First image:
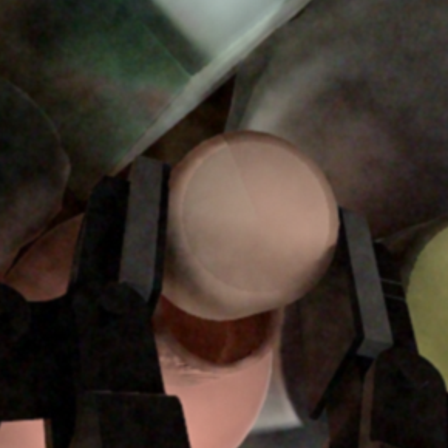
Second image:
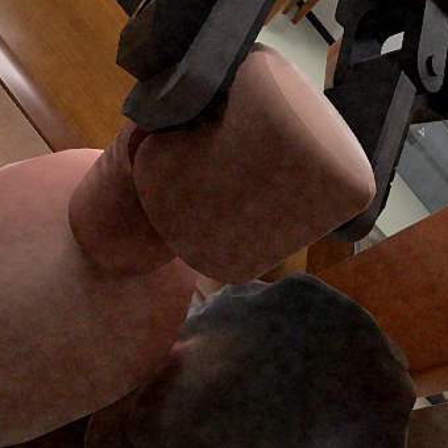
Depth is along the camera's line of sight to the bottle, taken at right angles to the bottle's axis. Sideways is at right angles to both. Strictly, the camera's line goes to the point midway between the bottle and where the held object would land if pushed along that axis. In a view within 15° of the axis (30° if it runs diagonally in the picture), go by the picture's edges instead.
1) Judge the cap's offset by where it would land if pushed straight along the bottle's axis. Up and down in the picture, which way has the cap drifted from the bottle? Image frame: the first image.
Up
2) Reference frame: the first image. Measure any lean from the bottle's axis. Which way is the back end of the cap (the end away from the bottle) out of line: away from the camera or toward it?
Toward it
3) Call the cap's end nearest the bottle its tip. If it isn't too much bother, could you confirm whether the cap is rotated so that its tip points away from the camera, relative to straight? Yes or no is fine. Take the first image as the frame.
Yes
